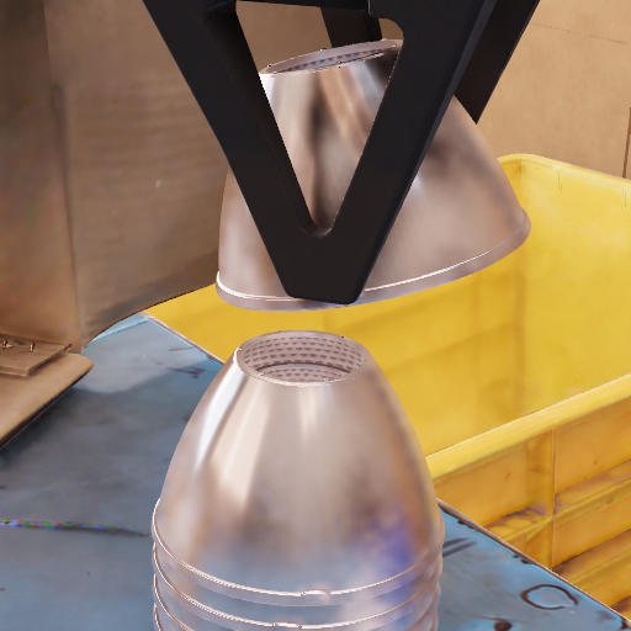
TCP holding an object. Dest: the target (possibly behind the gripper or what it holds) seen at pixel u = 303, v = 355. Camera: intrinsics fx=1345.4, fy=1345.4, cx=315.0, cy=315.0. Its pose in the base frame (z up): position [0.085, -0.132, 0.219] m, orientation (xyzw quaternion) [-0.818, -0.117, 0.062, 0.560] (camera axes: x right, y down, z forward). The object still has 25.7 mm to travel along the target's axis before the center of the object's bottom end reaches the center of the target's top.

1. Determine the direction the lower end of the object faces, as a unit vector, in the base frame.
[0.25, 0.00, -0.97]
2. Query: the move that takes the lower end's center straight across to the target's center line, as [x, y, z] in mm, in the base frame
[-15.0, -1.6, 0.0]
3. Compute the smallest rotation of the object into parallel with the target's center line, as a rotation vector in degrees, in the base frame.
[0, 14, 0]
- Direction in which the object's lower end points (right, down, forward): [0.21, 0.93, 0.29]
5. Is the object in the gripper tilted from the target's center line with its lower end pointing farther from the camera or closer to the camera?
Closer
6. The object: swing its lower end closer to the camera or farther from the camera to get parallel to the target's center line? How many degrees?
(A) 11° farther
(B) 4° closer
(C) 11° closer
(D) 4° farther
D
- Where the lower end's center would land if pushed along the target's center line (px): (367,360)
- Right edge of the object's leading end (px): (530,223)
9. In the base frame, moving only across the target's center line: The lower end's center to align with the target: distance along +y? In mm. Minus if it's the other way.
-2
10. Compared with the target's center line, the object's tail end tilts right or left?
Left
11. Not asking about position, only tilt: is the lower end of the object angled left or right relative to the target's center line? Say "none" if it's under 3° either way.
Right
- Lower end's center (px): (372,255)
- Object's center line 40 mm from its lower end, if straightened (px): (380,77)
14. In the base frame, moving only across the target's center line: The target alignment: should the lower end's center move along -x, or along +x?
-x
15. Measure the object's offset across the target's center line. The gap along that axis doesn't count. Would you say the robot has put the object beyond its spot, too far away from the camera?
No
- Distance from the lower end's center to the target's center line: 15 mm
